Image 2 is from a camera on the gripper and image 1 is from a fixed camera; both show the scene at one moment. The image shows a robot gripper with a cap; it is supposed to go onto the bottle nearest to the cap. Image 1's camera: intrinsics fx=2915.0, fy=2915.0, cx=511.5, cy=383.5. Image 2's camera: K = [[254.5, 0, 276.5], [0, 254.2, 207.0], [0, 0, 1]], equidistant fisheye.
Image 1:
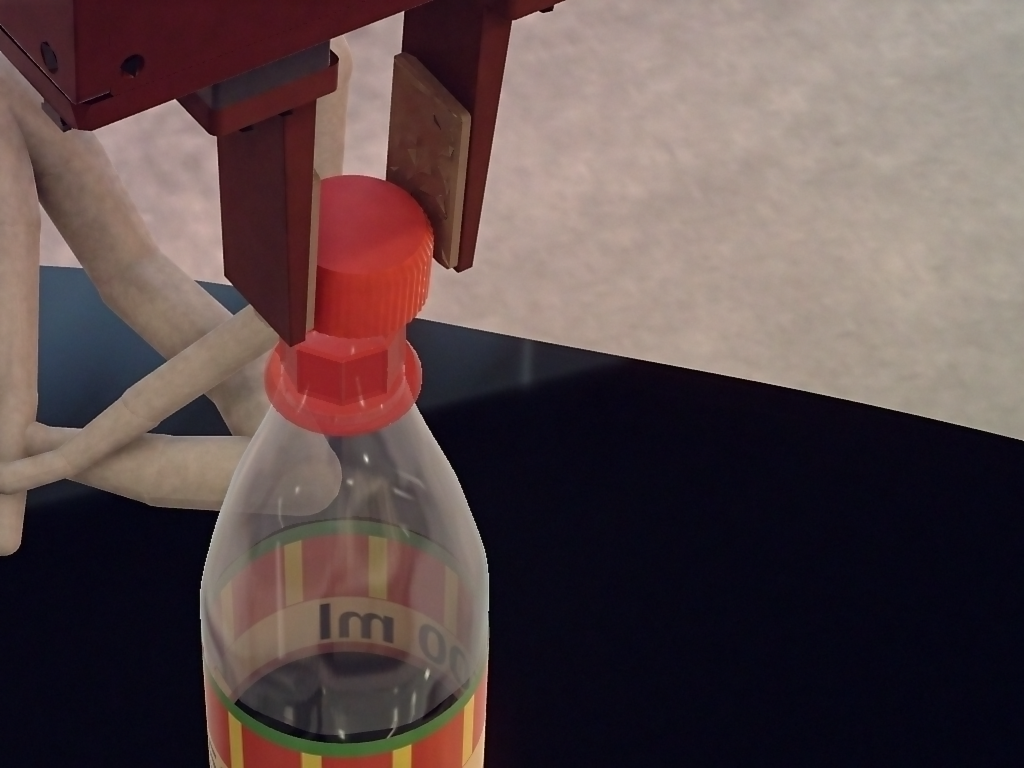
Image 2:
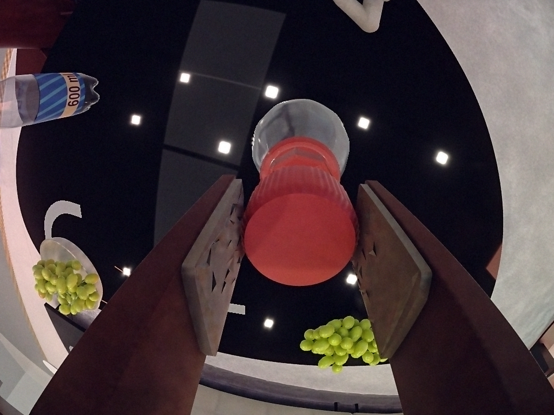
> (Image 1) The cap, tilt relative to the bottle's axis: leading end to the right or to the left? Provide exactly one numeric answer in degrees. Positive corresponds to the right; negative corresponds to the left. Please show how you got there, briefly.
Leading end at (351, 282)
10 mm back along its center line: (353, 245)
If it were straight, that would be at (351, 244)
The difference has a component of 2.4 px to the right
At about 5.21 px/mm, that's 2.4 / 5.21 = 0.5 mm
Its rear end leans asin(0.5 / 10) = 3° that way, so its leading end points to the left
So: -3
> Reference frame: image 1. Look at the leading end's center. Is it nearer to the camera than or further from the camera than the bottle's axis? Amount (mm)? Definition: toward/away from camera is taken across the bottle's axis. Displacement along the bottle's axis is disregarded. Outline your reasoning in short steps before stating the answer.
Image 1: leading end at (351, 282), bottle at (342, 317)
Image 2: leading end at (299, 214), bottle at (299, 190)
Let g be the gap along the axis, d the offset away from image 1's camera, and s the offset to the right in image 1
s ≈ 1.9 mm
In image 1 it looks 6.8 mm out along the axis: 0.71 g + 0.7 d = 6.8
In image 2 it looks 6.9 mm out along the axis: 0.34 g - 0.77 d + 0.55 s = 6.9
Solving: g = 11.9 mm, d = -2.4 mm
So: Nearer, 2.4 mm
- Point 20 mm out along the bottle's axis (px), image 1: (341, 243)
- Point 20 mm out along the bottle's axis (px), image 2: (298, 216)
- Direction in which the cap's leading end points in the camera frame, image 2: [0.07, -0.44, 0.90]
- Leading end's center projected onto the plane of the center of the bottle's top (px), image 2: (299, 199)
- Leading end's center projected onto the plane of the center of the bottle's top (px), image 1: (352, 326)
